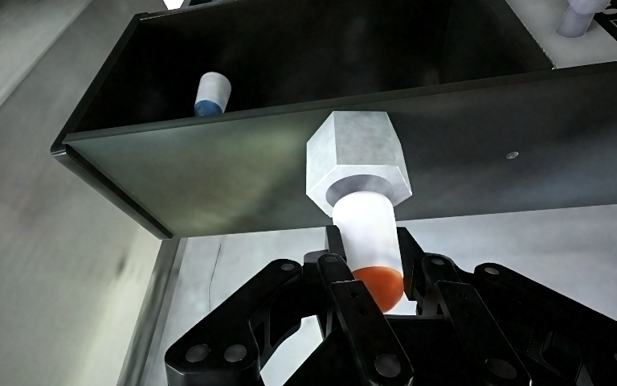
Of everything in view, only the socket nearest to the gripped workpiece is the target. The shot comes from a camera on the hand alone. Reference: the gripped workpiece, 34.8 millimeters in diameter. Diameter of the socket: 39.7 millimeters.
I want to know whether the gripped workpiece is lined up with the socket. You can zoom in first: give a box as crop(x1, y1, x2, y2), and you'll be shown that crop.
crop(230, 130, 460, 360)
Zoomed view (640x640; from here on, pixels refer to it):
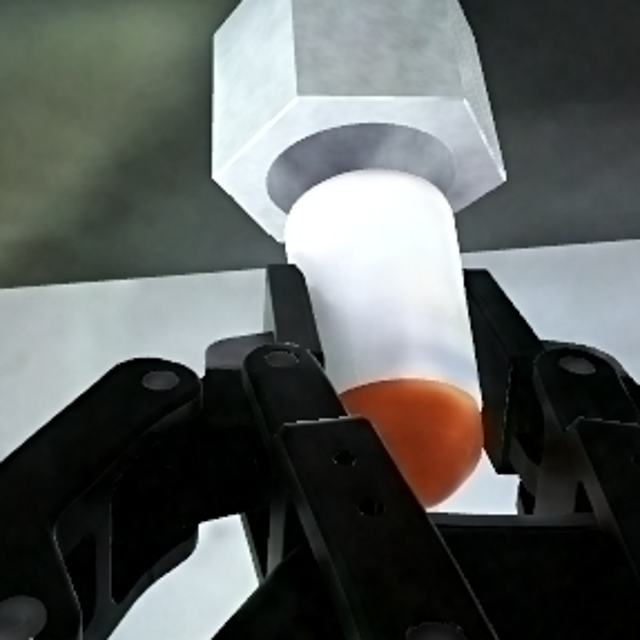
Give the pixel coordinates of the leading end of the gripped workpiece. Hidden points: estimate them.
(366, 218)
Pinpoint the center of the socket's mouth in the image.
(359, 180)
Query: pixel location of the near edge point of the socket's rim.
(353, 123)
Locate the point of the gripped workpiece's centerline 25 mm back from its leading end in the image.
(381, 319)
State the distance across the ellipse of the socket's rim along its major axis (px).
191
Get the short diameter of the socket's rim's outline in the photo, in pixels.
104
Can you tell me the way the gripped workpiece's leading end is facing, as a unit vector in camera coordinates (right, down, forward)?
[0.00, -0.74, 0.68]
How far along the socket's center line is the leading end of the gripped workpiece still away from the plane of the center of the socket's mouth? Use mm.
6 mm
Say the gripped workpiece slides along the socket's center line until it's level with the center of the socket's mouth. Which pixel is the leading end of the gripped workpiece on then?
(363, 193)
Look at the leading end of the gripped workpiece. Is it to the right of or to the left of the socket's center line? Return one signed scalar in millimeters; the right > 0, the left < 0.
0
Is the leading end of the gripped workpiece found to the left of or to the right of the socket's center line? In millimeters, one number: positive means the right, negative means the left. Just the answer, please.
0
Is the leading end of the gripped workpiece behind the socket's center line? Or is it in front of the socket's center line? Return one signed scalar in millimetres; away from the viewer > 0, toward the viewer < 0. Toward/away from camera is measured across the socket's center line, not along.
+5
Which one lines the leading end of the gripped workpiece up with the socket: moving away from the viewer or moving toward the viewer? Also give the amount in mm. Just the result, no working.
5 mm toward
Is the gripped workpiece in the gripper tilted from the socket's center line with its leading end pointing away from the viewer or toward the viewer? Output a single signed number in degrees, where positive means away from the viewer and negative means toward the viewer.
+8
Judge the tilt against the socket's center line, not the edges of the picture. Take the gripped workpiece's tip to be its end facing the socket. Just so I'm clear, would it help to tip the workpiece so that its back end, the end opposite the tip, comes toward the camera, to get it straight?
No
